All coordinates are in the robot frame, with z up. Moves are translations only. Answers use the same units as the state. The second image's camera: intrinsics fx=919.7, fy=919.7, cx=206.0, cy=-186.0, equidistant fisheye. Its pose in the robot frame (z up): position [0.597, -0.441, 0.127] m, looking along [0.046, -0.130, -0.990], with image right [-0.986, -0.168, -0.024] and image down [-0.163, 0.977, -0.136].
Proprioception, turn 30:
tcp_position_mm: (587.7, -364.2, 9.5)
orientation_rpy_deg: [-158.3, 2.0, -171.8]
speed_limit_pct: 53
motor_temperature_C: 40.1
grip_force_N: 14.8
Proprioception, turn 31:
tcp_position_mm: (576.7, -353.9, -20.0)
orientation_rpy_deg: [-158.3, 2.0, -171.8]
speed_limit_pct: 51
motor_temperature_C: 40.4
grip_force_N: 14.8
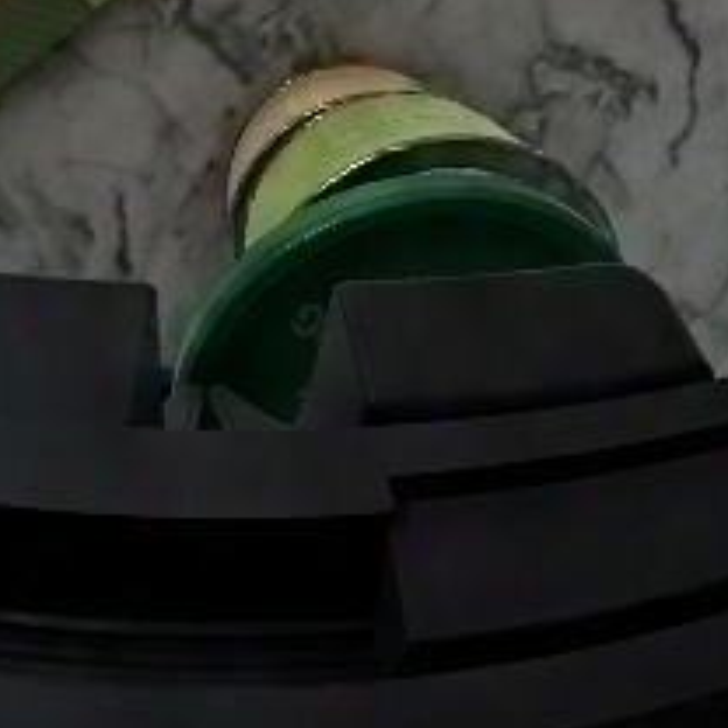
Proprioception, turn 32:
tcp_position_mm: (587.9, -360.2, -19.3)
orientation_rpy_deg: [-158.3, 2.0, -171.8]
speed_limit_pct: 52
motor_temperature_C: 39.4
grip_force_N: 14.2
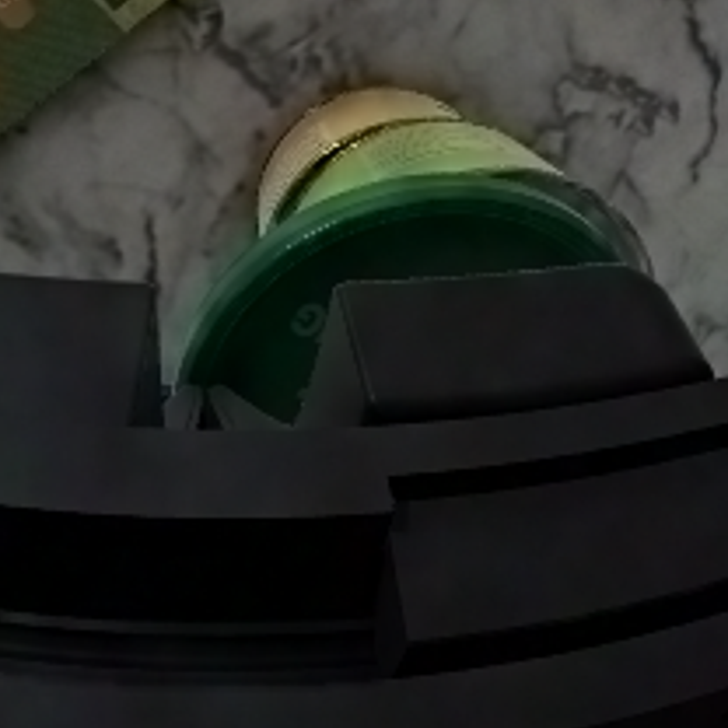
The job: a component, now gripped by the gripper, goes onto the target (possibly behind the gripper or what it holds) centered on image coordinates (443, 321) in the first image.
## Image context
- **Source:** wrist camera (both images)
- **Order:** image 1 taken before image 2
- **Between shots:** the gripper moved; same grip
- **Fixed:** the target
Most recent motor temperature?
39.4 C
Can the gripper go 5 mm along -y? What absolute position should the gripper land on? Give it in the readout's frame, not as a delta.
(587.9, -365.2, -19.3)
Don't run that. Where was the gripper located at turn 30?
(587.7, -364.2, 9.5)
